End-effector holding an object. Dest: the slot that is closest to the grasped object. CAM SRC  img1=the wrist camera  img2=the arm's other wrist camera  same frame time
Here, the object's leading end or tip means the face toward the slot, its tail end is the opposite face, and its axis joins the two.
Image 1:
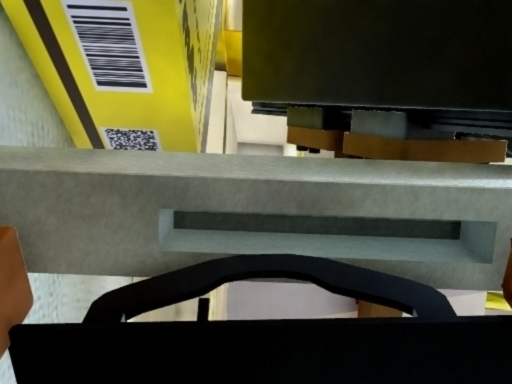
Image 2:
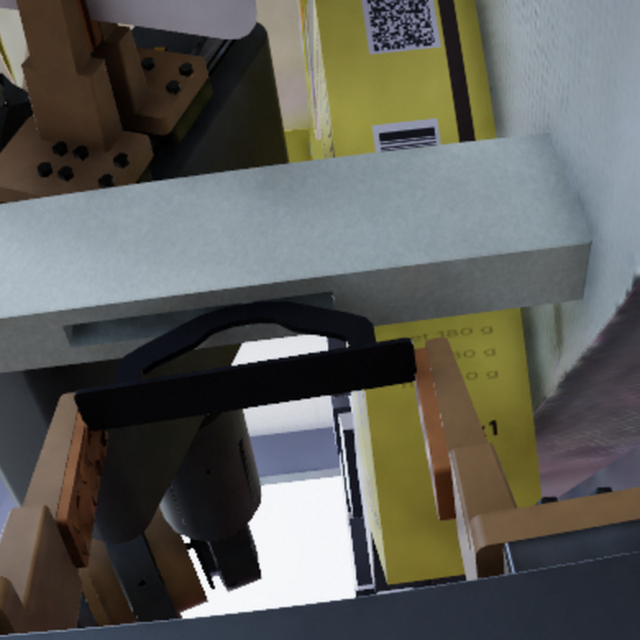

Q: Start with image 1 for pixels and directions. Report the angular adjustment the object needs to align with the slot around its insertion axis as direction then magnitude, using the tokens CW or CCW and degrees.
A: CW 3

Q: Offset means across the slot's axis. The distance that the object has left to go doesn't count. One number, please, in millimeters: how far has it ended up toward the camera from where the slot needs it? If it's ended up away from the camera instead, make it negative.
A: -1 mm

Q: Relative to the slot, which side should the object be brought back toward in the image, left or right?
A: Right

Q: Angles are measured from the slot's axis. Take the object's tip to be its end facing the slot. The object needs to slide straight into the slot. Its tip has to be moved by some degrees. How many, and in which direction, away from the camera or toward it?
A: 12 degrees, away from the camera.
